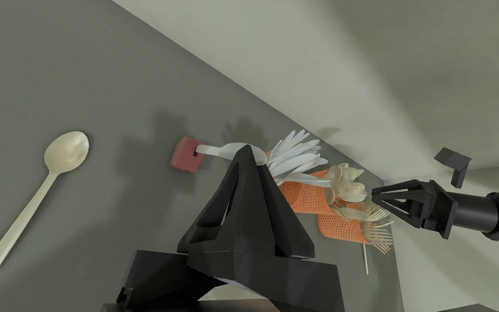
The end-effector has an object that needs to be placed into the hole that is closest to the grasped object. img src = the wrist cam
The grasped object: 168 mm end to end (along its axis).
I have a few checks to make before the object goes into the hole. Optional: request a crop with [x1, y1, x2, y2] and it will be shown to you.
[140, 70, 240, 170]
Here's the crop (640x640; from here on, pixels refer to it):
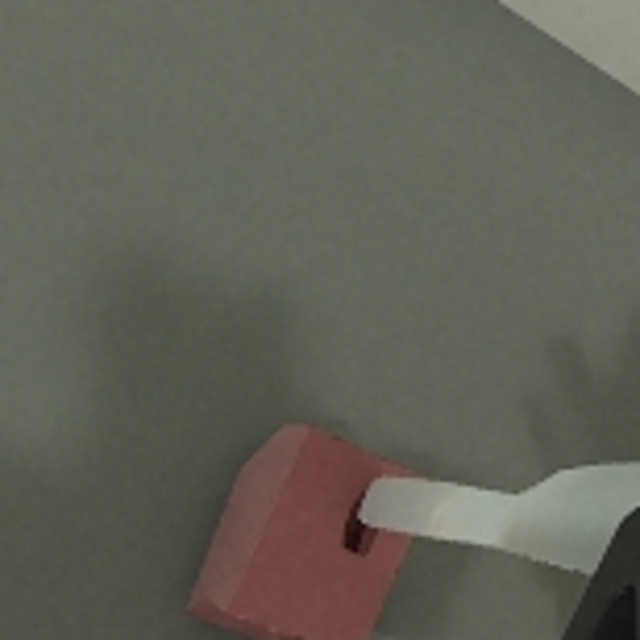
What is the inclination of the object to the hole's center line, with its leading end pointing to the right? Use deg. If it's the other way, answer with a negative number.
0
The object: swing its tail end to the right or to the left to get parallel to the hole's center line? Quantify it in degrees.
0°
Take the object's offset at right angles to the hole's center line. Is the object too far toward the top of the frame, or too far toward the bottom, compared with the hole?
Too far toward the top
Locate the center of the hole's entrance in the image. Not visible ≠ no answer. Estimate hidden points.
[365, 518]
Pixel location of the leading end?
[369, 500]
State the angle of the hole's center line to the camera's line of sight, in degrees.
15°
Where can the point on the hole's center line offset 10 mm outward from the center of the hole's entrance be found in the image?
[377, 521]
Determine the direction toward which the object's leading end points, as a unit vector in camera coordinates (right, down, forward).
[-0.51, -0.08, 0.86]
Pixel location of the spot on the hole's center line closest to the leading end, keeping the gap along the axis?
[368, 519]
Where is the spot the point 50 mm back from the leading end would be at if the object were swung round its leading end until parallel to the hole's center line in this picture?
[439, 515]
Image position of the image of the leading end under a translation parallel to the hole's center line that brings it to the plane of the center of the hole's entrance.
[366, 499]
